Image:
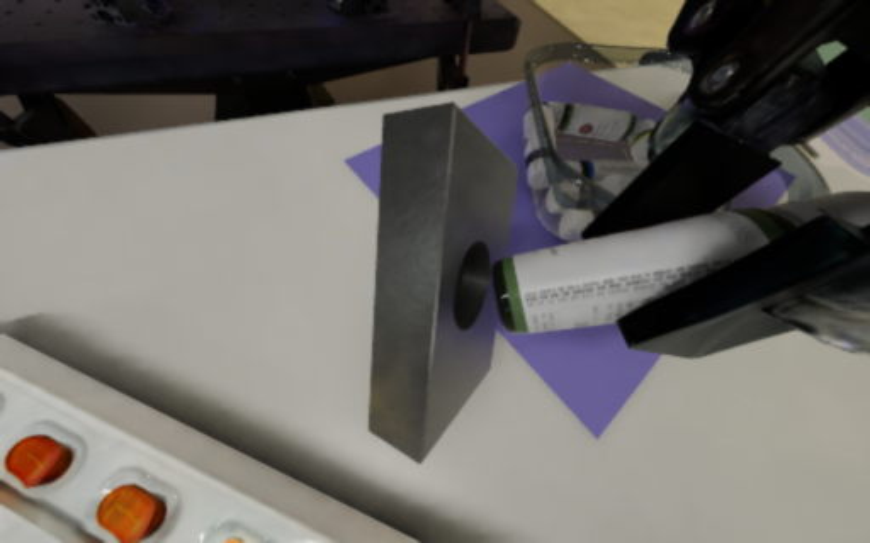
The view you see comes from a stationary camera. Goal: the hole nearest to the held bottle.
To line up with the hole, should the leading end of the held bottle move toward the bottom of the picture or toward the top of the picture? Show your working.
Leading end at (498, 297), hole at (474, 286)
Gap along the axis ≈ 6.7 mm
Pushed straight in, it lands at (478, 293)
Its miss has a component of 5.8 px toward the bottom of the picture
Scale that way ≈ 3.11 px/mm
Offset = 5.8 / 3.11 = 1.9 mm
=> up

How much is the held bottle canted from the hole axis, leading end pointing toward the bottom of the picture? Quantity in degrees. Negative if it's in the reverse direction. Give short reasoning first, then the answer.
Leading end at (498, 297)
50 mm back along its center line: (694, 264)
If it were straight, that would be at (718, 346)
The difference has a component of 79.7 px toward the top of the picture
At about 4.16 px/mm, that's 79.7 / 4.16 = 19.2 mm
Its rear end leans asin(19.2 / 50) = 23° that way, so its leading end points toward the bottom of the picture
=> 23

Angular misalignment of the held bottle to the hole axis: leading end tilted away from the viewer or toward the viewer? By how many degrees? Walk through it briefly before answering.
If it were straight, the held bottle would be seen about 76° from end-on
It's seen about 84° from end-on
Its rear end leans 84 - 76 = 8° away from the viewer, so its leading end points toward the viewer
=> toward, 8°

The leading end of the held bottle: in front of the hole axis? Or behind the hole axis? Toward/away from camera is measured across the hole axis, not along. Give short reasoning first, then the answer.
Leading end at (498, 297), hole at (474, 286)
Gap along the axis ≈ 6.7 mm
Pushed straight in, it lands at (478, 293)
Its miss has a component of 5.6 px away from the viewer
Scale that way ≈ 1.05 px/mm
Offset = 5.6 / 1.05 = 5.3 mm
=> behind

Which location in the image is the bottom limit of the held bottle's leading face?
(505, 333)

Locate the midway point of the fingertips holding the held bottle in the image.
(626, 288)

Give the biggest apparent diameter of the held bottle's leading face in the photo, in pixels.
72 px

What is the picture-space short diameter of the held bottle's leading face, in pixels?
7 px

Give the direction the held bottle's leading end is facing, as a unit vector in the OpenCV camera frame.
[-0.93, 0.20, 0.31]

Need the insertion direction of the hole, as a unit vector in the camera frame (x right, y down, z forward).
[-0.86, -0.17, 0.49]

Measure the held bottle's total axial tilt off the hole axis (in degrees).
24°
